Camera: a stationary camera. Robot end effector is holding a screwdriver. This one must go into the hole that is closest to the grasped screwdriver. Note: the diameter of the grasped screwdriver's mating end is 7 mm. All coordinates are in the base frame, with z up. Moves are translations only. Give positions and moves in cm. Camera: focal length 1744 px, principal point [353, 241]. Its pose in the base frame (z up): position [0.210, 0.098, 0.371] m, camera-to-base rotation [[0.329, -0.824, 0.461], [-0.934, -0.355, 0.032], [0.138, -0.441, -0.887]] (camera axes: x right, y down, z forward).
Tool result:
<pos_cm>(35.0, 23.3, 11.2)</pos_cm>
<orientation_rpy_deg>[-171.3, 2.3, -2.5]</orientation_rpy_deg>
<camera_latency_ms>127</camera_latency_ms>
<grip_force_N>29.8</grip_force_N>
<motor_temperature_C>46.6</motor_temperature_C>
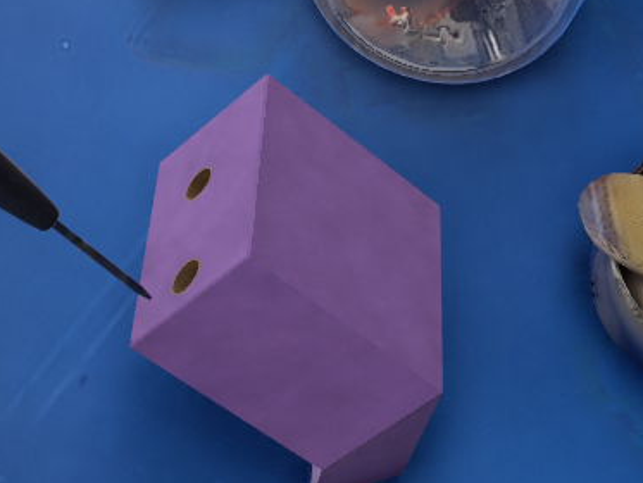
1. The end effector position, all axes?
(35.0, 23.3, 11.2)
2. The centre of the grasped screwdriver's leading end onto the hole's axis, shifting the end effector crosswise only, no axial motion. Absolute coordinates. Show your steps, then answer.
Now at (35.0, 23.3, 11.2)
Move by (0.7, -0.1, 0.2)
x: 35.0 + 0.7 = 35.7
y: 23.3 - 0.1 = 23.2
z: 11.2 + 0.2 = 11.4
Answer: (35.7, 23.2, 11.4)
